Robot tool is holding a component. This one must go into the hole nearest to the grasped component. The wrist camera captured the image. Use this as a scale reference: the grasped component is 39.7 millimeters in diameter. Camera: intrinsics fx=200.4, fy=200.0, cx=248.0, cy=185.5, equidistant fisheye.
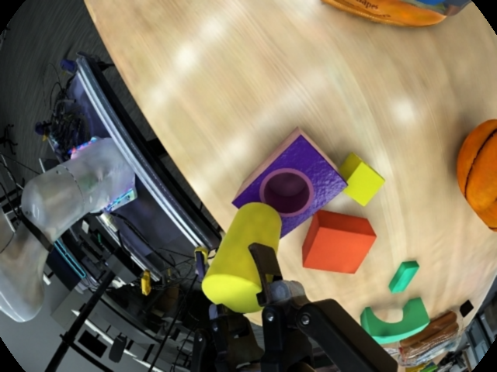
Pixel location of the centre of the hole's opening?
(286, 194)
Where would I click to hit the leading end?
(258, 221)
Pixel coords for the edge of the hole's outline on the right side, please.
(309, 197)
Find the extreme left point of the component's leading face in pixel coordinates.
(235, 217)
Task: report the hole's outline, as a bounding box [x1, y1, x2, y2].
[263, 172, 309, 213]
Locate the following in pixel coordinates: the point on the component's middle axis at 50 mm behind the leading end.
(244, 265)
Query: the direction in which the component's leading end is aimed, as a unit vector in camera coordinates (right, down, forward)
[0.22, -0.43, 0.88]
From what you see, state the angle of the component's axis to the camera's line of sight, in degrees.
37°
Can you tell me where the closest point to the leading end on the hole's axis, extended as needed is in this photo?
(286, 205)
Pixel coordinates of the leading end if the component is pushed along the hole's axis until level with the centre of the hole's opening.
(261, 209)
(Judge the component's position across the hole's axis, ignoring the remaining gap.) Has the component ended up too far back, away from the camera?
Yes
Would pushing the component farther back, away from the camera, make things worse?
Yes
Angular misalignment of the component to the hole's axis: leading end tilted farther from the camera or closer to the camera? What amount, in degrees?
closer, 1°
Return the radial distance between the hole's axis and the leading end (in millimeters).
28.3 mm
